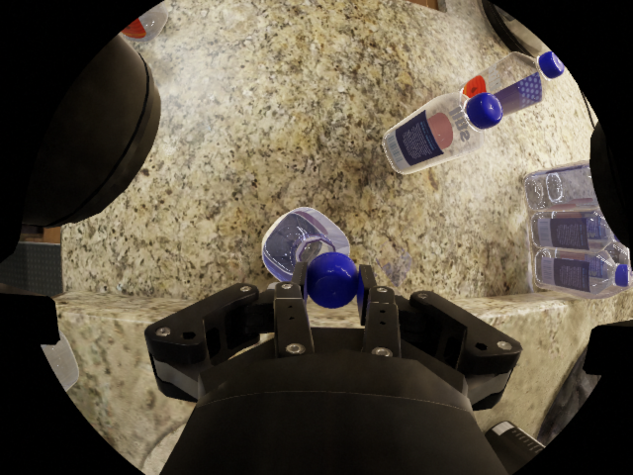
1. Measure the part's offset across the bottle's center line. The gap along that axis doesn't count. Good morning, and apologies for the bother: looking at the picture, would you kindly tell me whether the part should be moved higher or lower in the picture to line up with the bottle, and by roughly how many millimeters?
Higher, by 8 mm
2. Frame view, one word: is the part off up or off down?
down
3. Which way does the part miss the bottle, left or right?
right
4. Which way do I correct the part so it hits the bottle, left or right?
left
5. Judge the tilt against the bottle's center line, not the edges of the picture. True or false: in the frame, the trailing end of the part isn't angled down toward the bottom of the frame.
False
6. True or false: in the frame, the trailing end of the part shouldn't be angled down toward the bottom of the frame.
True
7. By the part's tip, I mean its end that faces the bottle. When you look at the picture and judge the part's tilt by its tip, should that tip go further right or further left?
The tip should go further left.
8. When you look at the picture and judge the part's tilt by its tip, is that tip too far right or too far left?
The tip is too far right.
